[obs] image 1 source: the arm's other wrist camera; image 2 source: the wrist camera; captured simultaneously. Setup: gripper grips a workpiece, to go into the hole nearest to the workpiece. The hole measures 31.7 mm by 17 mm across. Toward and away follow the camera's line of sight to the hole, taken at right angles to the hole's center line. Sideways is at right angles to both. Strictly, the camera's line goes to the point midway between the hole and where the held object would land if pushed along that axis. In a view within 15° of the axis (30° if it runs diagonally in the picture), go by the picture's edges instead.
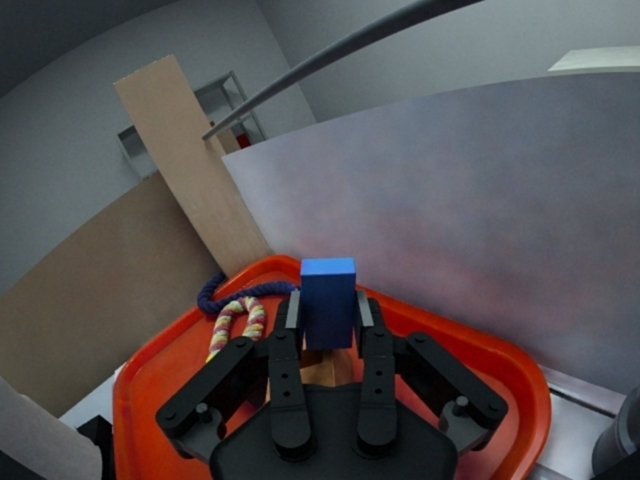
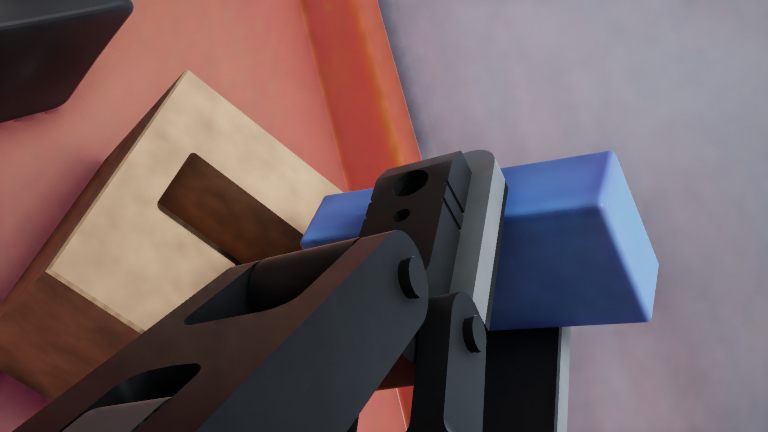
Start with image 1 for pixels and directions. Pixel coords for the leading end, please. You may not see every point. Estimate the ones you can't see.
[329, 341]
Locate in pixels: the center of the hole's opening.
[301, 359]
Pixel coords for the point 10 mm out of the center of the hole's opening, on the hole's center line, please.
[294, 350]
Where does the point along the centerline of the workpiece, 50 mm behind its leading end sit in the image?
[327, 280]
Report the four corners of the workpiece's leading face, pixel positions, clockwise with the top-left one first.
[306, 333], [351, 332], [352, 349], [306, 350]
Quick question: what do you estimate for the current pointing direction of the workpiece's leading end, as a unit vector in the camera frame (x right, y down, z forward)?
[0.04, 0.87, 0.49]
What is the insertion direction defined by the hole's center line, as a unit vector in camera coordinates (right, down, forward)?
[0.42, 0.81, 0.42]
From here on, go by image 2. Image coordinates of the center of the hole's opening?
[237, 224]
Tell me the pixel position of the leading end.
[344, 268]
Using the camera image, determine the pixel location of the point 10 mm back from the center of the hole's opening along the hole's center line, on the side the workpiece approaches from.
[263, 203]
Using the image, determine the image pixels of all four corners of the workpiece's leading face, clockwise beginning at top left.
[322, 192], [385, 289], [365, 341], [296, 243]
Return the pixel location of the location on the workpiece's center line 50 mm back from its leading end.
[573, 238]
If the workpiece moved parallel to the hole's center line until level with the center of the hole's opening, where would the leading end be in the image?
[327, 278]
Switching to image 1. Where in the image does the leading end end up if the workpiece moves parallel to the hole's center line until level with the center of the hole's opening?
[332, 346]
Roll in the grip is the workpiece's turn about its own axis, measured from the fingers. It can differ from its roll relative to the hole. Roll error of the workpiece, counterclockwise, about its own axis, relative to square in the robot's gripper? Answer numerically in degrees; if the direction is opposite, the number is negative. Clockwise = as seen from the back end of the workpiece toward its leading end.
0
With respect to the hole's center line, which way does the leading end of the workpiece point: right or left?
left
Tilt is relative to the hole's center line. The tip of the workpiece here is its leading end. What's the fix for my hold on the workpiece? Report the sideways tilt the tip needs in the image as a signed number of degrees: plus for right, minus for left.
19°
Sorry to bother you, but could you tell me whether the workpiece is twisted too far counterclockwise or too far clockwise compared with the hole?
Clockwise
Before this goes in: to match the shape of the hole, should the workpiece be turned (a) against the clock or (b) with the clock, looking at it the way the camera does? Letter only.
a
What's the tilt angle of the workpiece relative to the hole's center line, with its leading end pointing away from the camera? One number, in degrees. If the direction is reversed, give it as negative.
+12
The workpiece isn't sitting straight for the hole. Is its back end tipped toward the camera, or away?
Toward
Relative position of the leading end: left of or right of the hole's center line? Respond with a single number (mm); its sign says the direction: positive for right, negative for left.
+22
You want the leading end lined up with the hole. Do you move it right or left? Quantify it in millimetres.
left, 22 mm
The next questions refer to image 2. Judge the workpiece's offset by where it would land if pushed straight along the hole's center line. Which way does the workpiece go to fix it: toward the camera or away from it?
Toward the camera, 12 mm.
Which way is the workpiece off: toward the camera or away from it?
Away from the camera, 12 mm.
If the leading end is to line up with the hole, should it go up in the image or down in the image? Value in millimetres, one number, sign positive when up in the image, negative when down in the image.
+20
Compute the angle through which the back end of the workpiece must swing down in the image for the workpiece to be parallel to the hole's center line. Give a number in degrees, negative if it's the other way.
-21
